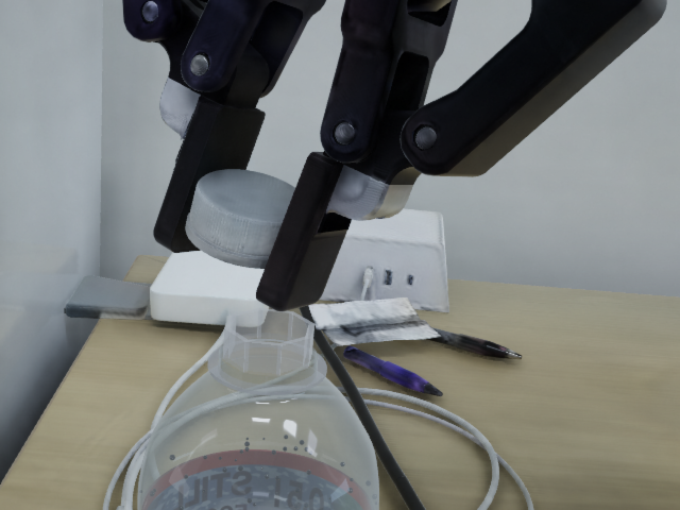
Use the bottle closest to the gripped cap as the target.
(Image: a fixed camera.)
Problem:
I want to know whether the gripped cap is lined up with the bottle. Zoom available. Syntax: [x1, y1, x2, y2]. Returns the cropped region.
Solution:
[130, 160, 420, 450]
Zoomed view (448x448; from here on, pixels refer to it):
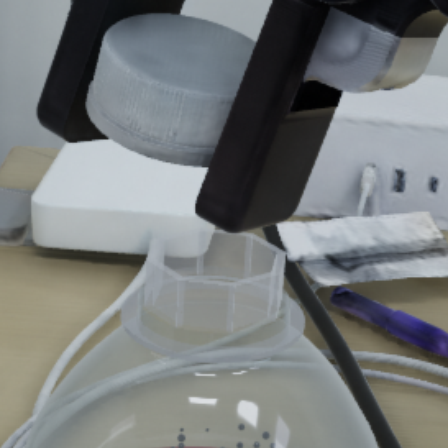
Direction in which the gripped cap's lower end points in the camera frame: [-0.24, 0.86, 0.45]
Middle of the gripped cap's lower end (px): (177, 120)
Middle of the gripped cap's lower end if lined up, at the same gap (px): (225, 113)
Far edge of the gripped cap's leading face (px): (182, 80)

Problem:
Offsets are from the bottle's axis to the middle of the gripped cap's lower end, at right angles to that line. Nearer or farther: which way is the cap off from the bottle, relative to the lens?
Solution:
Nearer

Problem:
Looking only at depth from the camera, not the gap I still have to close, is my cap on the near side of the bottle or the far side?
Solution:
It's on the near side.
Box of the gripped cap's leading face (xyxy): [86, 76, 266, 167]
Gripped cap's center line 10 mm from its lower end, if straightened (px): (180, 58)

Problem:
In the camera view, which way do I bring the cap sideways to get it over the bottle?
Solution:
To the right

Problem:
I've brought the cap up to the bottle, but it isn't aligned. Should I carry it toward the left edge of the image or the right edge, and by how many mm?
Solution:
The right edge, 7.5 mm

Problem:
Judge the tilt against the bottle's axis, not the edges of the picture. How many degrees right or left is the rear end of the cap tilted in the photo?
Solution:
9° right.

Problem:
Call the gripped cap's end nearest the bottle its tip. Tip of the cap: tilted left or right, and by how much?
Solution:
Left by 9°
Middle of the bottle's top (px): (216, 255)

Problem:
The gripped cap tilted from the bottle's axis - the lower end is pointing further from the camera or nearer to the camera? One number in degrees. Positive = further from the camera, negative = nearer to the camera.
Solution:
8

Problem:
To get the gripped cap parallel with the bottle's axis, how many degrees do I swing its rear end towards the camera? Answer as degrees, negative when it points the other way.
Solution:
-8
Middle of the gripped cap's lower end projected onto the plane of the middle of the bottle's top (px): (170, 264)
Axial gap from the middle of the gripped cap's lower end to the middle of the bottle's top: 24.7 mm
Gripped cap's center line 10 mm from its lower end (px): (190, 63)
